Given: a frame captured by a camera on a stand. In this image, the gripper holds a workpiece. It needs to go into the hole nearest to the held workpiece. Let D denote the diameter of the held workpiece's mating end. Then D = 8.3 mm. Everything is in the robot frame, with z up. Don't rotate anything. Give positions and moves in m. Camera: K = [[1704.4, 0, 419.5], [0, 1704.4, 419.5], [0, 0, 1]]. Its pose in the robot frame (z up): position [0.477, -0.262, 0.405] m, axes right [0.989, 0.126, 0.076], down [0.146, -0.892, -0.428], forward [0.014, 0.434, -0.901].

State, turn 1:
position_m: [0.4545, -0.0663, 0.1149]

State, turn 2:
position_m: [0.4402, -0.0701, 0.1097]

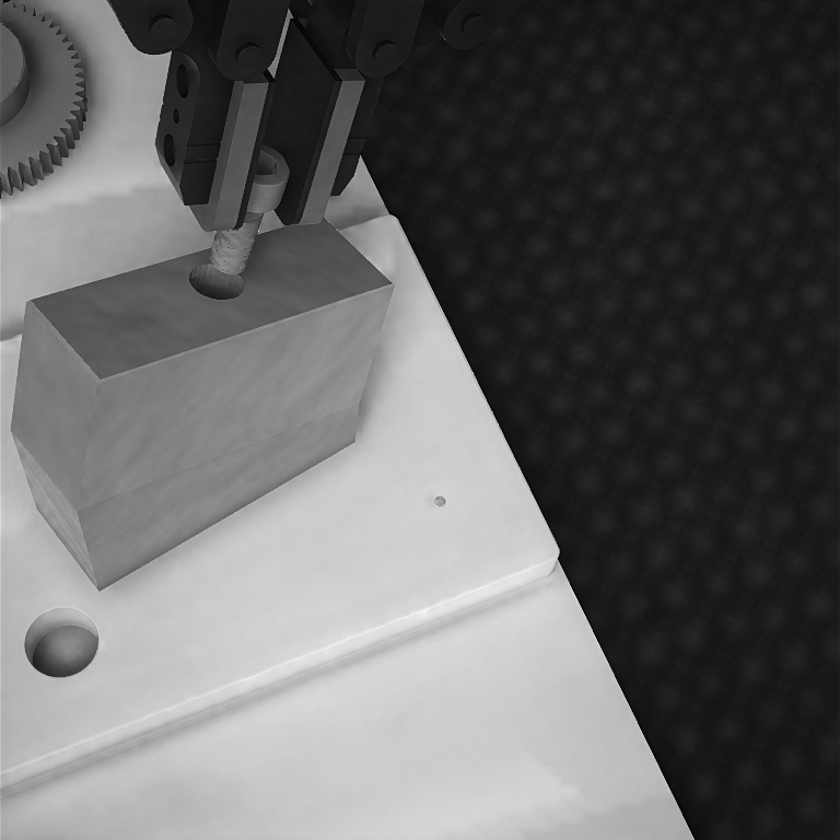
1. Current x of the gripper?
0.4402 m
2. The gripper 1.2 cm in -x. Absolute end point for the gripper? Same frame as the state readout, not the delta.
[0.4282, -0.0701, 0.1097]
